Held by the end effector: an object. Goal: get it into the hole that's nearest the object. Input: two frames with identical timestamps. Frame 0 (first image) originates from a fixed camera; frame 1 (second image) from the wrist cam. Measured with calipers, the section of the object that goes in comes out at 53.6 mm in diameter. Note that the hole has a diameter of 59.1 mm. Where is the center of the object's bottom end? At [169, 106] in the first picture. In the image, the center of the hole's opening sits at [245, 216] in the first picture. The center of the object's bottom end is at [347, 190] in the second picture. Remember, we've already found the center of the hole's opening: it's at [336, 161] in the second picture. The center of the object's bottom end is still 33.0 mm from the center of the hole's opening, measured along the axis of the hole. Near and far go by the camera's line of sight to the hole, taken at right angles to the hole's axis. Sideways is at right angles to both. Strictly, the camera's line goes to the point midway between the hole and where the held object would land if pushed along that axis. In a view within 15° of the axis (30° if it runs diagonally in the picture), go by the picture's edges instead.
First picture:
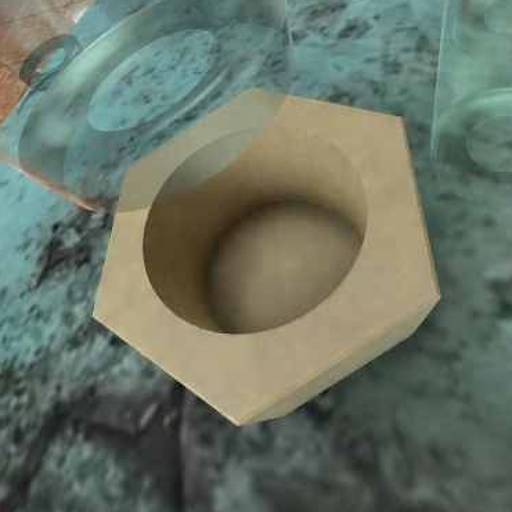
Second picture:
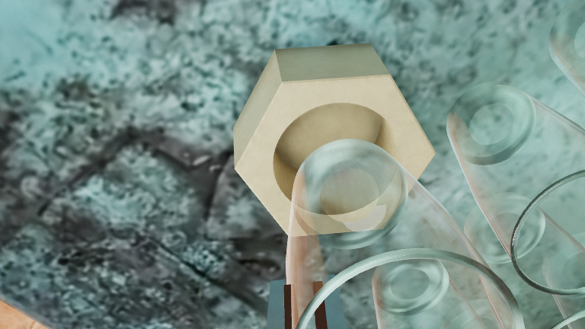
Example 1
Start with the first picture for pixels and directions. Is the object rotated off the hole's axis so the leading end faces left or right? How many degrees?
Right, 1°
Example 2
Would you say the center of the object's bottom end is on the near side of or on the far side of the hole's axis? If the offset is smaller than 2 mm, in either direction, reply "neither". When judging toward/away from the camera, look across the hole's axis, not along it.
Far side
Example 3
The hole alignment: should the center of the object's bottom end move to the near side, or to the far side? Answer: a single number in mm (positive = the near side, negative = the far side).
4.8
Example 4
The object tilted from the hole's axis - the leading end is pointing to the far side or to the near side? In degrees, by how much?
Near side, 8°
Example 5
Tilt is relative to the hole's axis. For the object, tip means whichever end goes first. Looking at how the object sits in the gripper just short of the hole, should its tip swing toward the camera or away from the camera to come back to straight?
Its tip should swing 8° away from the camera.
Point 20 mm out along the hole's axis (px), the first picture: [214, 167]
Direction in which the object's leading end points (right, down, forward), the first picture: [0.35, 0.49, 0.80]
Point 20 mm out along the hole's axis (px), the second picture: [344, 183]
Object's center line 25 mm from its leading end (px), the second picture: [357, 216]
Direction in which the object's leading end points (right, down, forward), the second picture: [-0.07, -0.36, 0.93]
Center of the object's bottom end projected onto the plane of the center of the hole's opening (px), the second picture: [334, 152]
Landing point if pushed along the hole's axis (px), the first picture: [234, 205]
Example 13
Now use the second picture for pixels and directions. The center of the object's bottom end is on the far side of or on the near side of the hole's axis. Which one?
Near side
